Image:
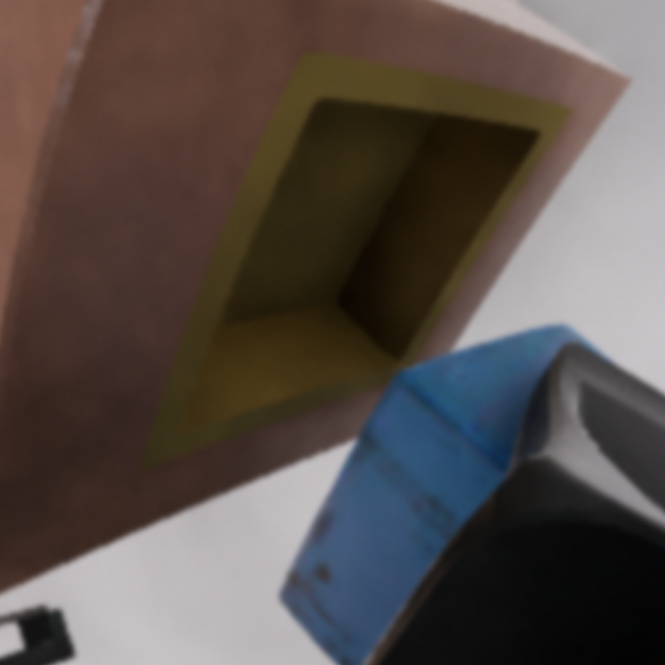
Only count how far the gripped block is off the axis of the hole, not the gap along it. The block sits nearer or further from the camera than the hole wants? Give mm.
Further, 22 mm.
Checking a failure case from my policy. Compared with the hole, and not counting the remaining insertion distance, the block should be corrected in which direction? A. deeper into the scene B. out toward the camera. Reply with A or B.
B
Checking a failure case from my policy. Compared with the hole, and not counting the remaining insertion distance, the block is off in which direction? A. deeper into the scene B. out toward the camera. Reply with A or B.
A
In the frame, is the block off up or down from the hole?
down
